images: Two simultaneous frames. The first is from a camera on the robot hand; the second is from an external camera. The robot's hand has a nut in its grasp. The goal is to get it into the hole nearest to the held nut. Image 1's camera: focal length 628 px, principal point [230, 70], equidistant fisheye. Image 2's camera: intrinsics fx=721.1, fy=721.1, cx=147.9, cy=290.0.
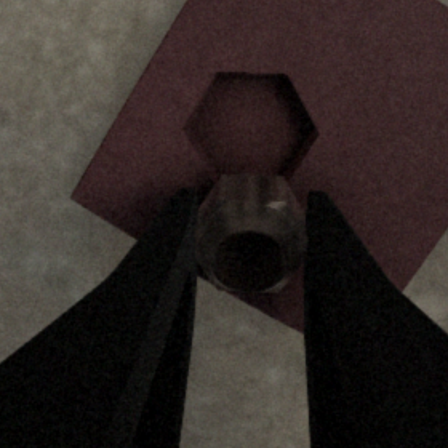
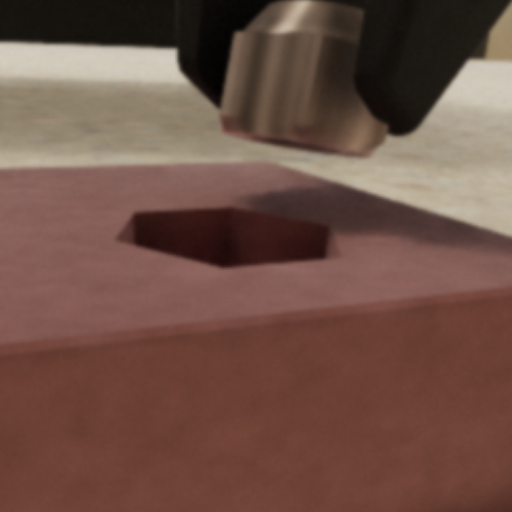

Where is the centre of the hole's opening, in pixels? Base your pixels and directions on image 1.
[251, 131]
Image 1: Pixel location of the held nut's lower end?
[250, 216]
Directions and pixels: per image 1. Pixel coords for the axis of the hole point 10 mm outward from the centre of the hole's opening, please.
[251, 141]
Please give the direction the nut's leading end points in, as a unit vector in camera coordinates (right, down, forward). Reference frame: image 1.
[0.04, -0.29, 0.96]
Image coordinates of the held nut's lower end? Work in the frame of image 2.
[295, 144]
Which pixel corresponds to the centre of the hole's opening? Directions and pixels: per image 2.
[228, 232]
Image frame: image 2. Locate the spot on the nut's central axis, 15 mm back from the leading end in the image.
[320, 19]
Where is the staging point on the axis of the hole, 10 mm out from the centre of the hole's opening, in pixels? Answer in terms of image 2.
[234, 141]
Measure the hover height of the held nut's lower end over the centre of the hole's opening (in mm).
8 mm
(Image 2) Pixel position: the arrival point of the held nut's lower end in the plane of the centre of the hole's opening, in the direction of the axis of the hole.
[288, 211]
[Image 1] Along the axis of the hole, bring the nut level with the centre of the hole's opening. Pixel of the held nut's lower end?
[250, 203]
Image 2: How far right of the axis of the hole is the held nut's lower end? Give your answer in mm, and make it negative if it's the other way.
7
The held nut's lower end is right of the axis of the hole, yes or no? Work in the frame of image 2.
yes
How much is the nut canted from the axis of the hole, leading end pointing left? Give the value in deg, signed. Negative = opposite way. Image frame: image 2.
6
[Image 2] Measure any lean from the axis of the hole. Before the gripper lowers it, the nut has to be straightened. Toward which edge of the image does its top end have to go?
Left
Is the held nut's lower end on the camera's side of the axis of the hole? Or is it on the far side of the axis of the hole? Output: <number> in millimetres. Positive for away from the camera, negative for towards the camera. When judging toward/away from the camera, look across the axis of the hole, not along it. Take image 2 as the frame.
13
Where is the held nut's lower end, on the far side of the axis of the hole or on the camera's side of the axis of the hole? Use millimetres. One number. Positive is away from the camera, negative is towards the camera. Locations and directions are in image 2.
13
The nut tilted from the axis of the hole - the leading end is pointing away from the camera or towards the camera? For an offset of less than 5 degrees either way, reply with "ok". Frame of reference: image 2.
towards
